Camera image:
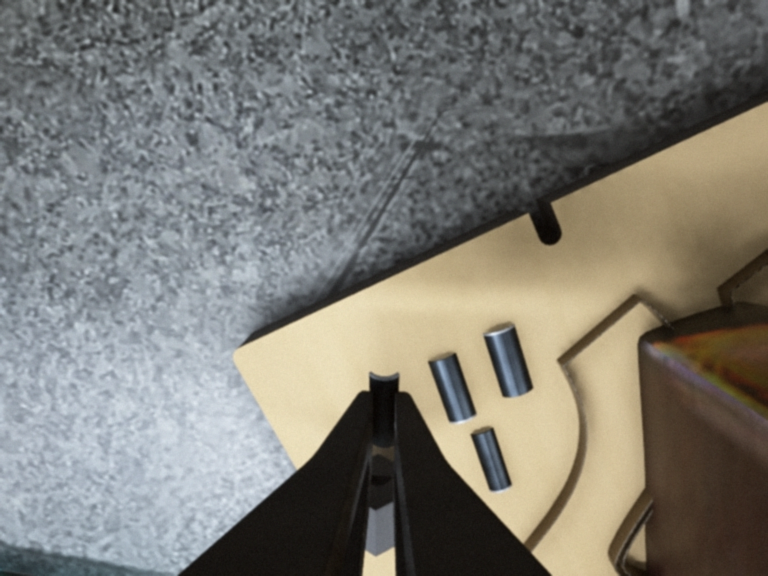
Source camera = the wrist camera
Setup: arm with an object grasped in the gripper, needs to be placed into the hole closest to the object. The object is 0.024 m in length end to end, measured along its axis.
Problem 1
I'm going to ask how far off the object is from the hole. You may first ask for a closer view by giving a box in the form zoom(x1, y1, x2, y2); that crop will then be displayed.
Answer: zoom(290, 350, 480, 540)
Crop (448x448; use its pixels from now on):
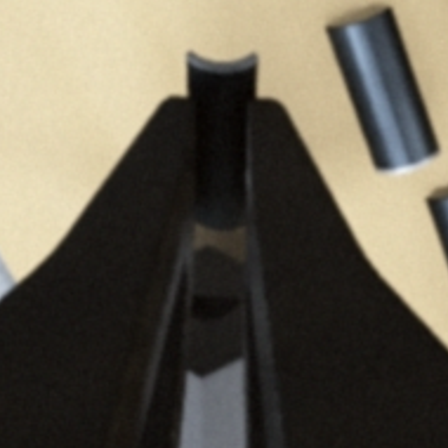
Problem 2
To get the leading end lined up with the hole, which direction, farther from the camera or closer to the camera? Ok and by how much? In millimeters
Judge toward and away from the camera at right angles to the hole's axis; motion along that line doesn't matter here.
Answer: closer, 4 mm
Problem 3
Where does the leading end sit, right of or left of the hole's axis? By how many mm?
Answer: right, 2 mm
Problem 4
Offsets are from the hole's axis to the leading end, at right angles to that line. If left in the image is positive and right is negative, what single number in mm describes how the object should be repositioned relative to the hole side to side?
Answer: +2 mm
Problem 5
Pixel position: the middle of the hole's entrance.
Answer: (204, 308)
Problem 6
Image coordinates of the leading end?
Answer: (221, 222)
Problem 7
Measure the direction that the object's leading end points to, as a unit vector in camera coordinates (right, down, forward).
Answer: [0.00, 0.82, 0.57]
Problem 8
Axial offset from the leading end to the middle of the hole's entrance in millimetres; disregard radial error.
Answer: 8 mm
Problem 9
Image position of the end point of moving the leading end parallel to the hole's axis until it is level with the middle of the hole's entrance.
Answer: (221, 271)
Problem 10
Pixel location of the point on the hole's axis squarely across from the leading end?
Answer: (204, 258)
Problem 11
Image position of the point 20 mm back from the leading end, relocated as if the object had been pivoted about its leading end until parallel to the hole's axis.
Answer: (222, 87)
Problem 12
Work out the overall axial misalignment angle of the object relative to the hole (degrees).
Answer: 1°
